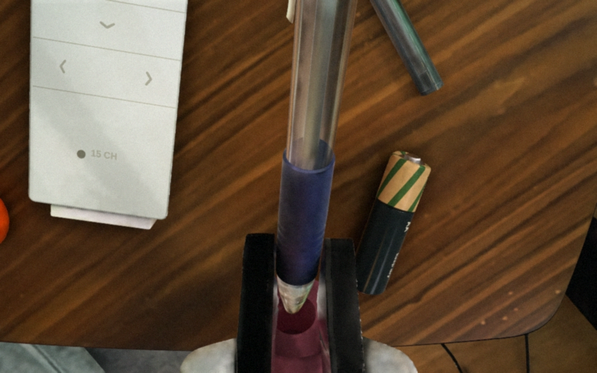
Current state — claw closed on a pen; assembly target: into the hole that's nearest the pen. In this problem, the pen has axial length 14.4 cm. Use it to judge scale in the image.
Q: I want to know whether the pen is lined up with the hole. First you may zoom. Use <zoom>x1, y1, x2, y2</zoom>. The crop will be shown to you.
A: <zoom>230, 200, 390, 360</zoom>
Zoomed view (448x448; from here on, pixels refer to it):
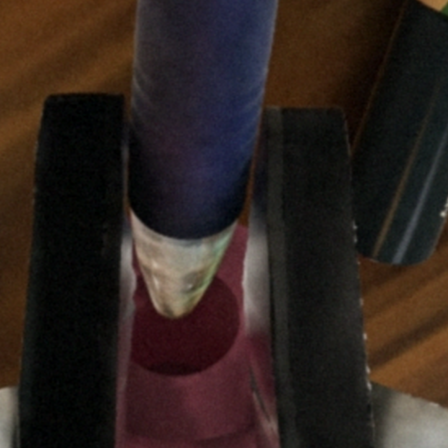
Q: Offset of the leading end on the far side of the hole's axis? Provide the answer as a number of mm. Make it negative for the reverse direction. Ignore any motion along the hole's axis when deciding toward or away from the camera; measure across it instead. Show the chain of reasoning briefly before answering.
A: Leading end at (174, 302), hole at (176, 318)
Gap along the axis ≈ 0.2 mm
Pushed straight in, it lands at (174, 304)
Its miss has a component of 13.8 px further from the camera
Scale that way ≈ 8.46 px/mm
Offset = 13.8 / 8.46 = 1.6 mm
Answer: 1.6
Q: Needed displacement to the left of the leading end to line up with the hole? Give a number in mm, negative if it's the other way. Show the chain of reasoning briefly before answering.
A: Leading end at (174, 302), hole at (176, 318)
Gap along the axis ≈ 0.2 mm
Pushed straight in, it lands at (174, 304)
Its miss has a component of 3.5 px to the left
Scale that way ≈ 10.27 px/mm
Offset = 3.5 / 10.27 = 0.3 mm
Answer: -0.3
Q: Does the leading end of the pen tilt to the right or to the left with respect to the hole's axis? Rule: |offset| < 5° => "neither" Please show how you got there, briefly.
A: Leading end at (174, 302)
30 mm back along its center line: (194, 110)
If it were straight, that would be at (185, 88)
The difference has a component of 10.6 px to the right
At about 11.84 px/mm, that's 10.6 / 11.84 = 0.9 mm
Its rear end leans asin(0.9 / 30) = 2° that way, so its leading end points to the left
Answer: neither
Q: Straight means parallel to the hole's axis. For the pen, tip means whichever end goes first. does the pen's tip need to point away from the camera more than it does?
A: no
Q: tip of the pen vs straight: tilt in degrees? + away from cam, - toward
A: +5°
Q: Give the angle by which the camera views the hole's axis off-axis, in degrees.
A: 36
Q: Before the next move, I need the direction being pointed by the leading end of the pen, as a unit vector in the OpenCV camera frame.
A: [-0.07, 0.70, 0.72]
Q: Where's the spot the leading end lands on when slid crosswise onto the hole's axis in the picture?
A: (177, 316)
